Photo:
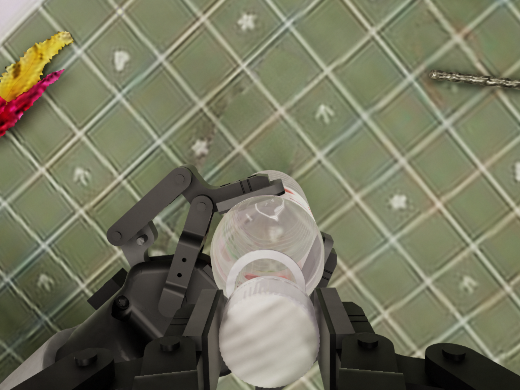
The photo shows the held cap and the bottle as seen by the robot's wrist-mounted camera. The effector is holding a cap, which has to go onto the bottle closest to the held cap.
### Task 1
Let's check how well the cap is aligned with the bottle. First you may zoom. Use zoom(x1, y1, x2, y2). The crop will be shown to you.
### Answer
zoom(140, 190, 340, 390)
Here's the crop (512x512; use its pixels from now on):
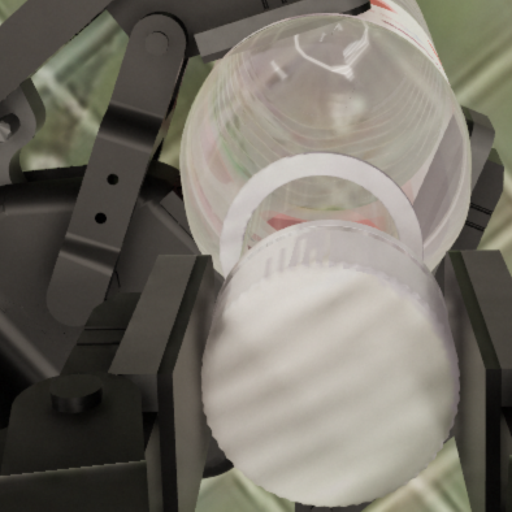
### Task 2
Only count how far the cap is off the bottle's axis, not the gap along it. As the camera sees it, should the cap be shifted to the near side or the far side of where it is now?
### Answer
the far side
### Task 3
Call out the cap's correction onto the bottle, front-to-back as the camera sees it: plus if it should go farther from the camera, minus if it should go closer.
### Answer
+2.5 mm
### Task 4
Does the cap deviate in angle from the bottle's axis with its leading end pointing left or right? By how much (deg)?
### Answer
0°
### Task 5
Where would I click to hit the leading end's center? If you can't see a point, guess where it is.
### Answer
[330, 333]
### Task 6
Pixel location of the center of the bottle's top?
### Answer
[321, 251]
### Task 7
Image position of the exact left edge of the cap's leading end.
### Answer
[211, 329]
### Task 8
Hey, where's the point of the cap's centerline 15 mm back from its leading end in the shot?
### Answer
[329, 386]
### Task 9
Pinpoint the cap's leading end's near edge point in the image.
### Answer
[334, 219]
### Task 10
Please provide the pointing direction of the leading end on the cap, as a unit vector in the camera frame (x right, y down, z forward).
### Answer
[0.02, -0.15, 0.99]
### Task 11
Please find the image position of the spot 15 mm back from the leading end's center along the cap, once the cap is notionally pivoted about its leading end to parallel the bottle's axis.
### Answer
[329, 386]
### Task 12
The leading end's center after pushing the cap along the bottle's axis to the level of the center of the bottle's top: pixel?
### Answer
[332, 237]
